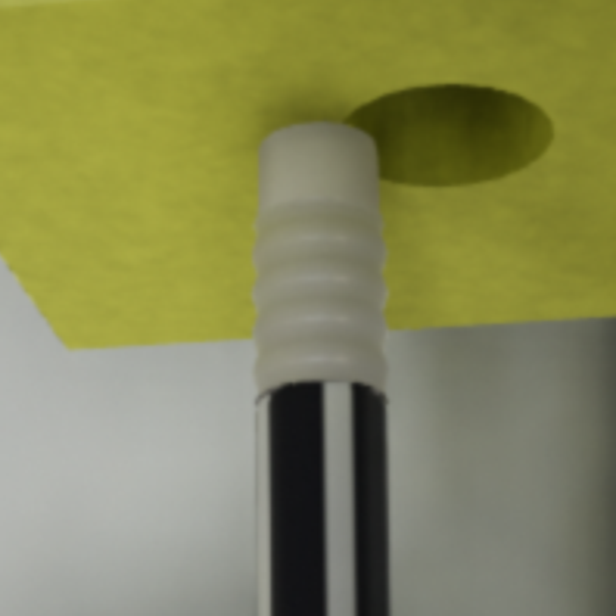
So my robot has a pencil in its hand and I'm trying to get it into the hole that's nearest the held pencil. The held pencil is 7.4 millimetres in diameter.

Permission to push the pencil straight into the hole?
No. Move the pencil 0.0070 m right. Then slide it straight in.
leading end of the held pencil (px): (317, 140)
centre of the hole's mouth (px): (444, 138)
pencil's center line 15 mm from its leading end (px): (321, 399)
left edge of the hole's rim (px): (335, 140)
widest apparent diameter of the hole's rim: 217 px
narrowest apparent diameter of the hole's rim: 102 px
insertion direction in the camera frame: [0.00, -0.99, 0.16]

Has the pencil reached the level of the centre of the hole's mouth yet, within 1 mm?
yes
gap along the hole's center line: 0.0003 m
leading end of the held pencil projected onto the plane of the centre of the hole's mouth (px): (317, 134)
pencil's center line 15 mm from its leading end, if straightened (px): (317, 399)
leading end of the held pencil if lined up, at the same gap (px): (444, 143)
